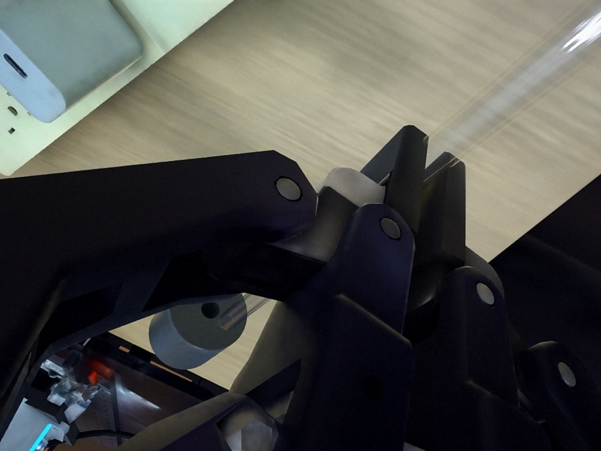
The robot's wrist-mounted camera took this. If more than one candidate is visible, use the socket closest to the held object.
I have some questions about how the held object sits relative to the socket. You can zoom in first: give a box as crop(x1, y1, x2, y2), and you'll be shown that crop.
crop(180, 280, 280, 380)
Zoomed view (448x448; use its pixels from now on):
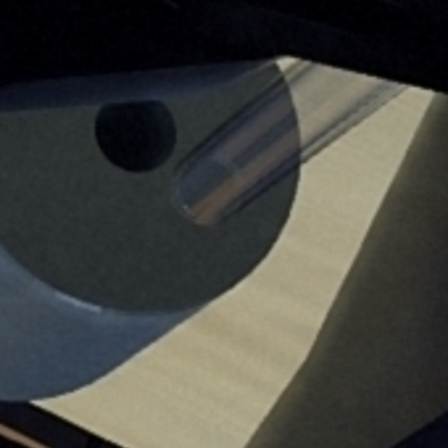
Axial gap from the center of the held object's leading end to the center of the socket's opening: 2.4 mm
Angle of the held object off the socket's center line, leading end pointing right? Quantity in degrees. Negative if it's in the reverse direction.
4
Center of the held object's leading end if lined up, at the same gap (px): x=142, y=124
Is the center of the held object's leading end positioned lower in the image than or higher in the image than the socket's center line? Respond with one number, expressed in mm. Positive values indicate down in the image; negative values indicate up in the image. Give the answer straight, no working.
6.5
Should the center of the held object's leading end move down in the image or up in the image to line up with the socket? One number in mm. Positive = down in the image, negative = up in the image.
-6.5
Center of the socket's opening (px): x=136, y=131
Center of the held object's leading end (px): x=206, y=187
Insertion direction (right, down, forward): [-0.51, 0.47, 0.72]
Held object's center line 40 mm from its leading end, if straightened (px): x=343, y=76
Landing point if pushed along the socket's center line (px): x=199, y=193
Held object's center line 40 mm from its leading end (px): x=316, y=100
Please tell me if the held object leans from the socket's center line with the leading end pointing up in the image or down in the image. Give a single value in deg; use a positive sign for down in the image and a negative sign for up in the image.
-5
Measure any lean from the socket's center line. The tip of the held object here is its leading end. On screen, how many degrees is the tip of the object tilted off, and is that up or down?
5°, up
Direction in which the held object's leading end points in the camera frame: [-0.44, 0.42, 0.79]
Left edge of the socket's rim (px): x=94, y=122
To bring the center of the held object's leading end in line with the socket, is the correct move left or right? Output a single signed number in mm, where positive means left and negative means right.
9.2
